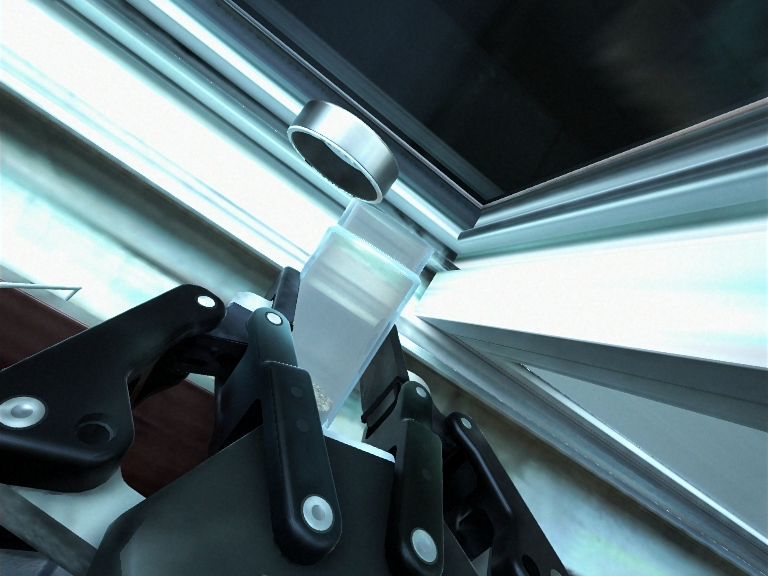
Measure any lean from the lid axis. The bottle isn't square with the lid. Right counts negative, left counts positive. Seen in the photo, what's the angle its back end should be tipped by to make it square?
3°
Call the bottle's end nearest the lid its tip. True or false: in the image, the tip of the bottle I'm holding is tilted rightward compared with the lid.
False
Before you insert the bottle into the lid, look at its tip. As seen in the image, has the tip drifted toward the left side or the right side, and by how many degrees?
The left side, 3 degrees
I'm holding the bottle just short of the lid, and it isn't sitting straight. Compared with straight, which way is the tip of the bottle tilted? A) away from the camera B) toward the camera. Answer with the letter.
B
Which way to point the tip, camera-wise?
Away from the camera.
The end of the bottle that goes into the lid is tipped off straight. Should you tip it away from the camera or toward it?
away
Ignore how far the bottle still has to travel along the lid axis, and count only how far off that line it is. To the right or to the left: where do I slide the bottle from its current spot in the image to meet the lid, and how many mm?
To the left, 31.4 mm
